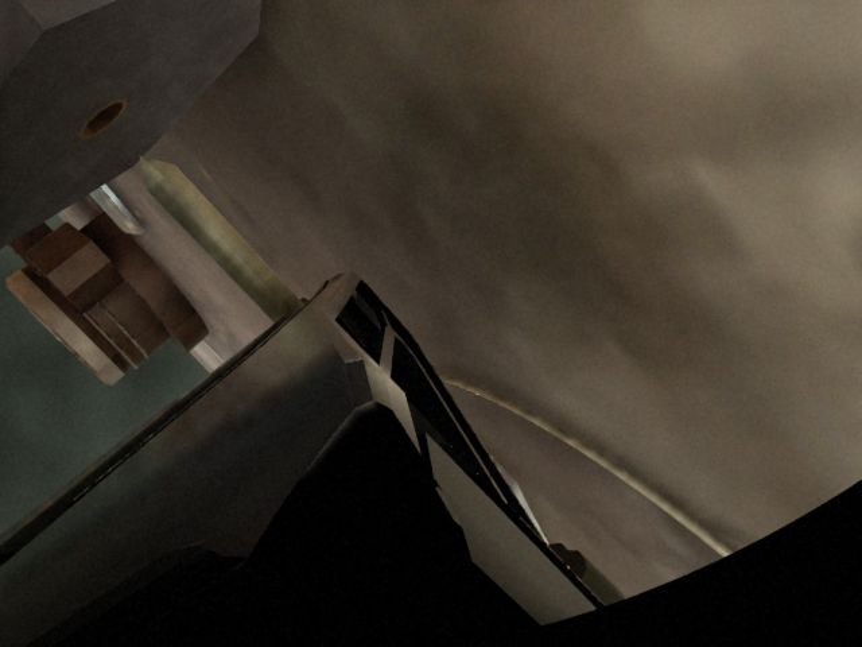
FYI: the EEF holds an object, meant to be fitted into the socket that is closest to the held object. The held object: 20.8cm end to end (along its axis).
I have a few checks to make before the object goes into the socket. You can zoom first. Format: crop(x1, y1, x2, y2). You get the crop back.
crop(30, 60, 340, 370)
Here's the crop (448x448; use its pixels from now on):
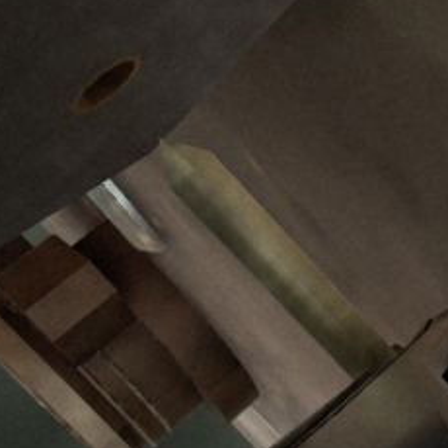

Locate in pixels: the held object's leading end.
(159, 136)

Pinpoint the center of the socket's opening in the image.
(106, 84)

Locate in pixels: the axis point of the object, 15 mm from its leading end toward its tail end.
(304, 291)

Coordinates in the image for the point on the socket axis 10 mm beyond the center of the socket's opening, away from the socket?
(216, 202)

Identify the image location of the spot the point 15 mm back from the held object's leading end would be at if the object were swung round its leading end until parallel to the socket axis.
(306, 296)

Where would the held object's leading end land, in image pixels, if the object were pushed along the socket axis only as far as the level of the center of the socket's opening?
(126, 101)

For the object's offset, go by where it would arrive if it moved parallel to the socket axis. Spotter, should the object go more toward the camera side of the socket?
Yes

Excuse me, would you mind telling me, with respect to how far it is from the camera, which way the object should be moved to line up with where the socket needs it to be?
Nearer the camera

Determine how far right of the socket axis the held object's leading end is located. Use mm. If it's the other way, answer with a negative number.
+0.2

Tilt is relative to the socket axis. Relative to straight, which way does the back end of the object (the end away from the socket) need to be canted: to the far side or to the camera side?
Camera side

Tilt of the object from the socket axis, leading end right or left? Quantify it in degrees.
0 degrees

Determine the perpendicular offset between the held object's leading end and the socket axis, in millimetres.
6.0 mm
